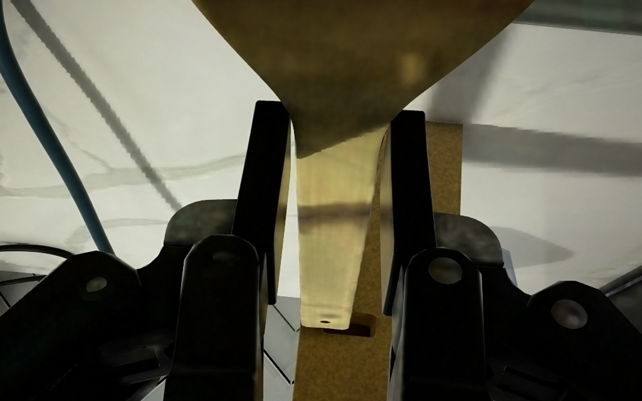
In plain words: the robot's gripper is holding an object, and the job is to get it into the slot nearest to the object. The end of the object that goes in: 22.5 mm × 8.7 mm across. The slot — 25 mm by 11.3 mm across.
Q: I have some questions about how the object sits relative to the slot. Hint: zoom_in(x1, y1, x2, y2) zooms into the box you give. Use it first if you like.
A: zoom_in(240, 220, 410, 390)
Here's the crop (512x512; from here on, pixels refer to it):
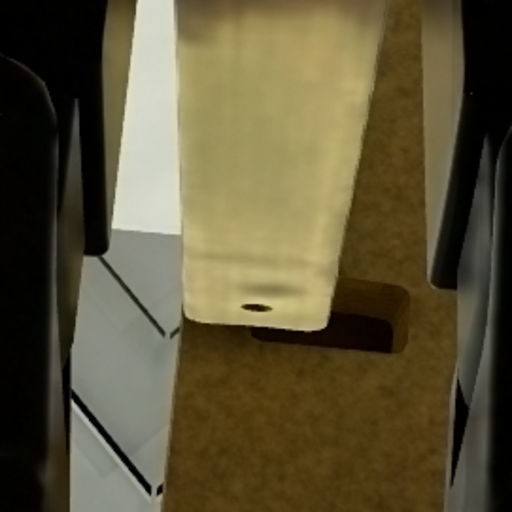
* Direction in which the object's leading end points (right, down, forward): [-0.01, 0.40, 0.92]
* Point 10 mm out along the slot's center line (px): [333, 301]
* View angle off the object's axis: 13°
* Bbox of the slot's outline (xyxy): [250, 272, 410, 353]
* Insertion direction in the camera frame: [-0.01, 0.32, 0.95]
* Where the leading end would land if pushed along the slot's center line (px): [256, 305]
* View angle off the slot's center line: 9°
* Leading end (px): [256, 302]
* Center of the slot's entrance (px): [330, 311]
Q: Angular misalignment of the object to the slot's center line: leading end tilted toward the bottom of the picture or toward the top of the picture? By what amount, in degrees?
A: Down, 4°
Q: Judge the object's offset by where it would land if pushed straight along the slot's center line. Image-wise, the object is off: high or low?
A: High
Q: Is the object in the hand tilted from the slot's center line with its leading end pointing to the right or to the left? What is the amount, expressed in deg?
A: 0°
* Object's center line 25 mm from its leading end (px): [260, 263]
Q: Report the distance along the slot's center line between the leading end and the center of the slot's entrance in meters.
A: Hard to tell when looking along the axis: roughly 0.0000 to 0.0120 m. A side view would settle it.
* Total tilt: 4°
